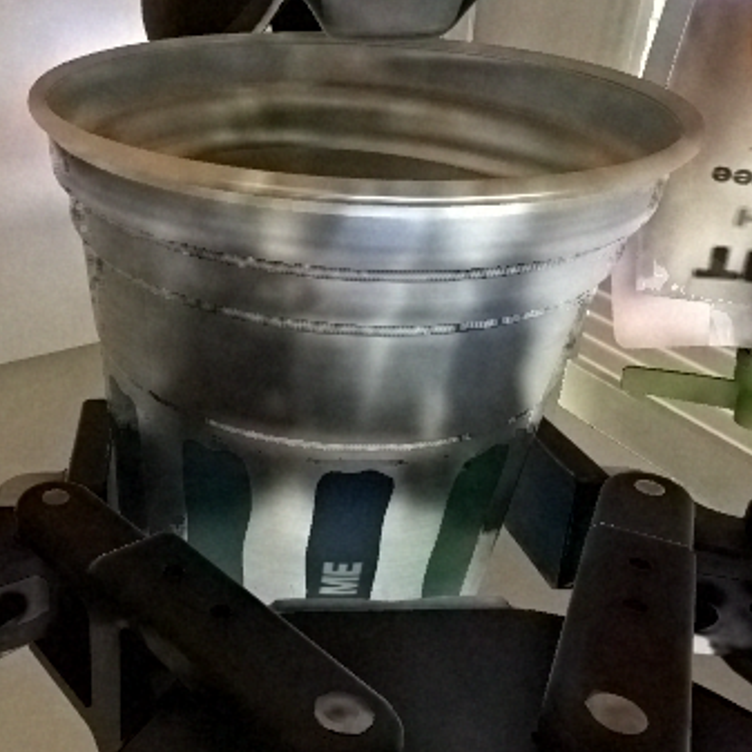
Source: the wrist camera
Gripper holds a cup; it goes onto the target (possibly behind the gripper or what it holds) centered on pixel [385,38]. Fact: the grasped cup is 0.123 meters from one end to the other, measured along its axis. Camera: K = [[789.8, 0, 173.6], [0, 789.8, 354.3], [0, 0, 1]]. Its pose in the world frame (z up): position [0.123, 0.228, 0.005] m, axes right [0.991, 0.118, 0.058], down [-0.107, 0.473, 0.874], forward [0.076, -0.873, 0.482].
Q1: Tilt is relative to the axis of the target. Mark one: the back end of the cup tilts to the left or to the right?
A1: left
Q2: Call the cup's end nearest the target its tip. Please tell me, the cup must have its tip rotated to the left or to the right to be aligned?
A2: To the left.
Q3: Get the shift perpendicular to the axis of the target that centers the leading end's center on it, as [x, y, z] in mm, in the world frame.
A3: [5.1, 2.0, 0.0]
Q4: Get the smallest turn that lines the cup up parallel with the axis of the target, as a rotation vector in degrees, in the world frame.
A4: [-3, 3, 0]
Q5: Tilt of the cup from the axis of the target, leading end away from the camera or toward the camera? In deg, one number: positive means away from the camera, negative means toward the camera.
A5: -1.3
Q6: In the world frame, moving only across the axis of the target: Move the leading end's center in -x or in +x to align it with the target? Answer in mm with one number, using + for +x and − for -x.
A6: +5.1
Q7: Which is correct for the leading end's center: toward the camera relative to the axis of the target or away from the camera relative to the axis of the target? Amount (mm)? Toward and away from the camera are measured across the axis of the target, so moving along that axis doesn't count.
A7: Unclear from this view: probably between 1.0 mm toward and 9.0 mm away. I'd look again from closer, or from another side.
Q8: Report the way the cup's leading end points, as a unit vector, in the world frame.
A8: [0.06, 0.04, -1.00]
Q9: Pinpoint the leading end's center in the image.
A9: (345, 80)
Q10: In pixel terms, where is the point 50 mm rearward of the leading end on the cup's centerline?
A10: (314, 360)
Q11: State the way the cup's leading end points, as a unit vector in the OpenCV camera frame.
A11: [0.00, -0.86, -0.51]
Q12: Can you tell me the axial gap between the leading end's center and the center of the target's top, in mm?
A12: 5.9 mm
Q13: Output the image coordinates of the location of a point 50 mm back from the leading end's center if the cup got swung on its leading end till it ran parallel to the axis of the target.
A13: (333, 365)
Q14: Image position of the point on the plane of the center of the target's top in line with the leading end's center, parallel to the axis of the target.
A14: (347, 39)
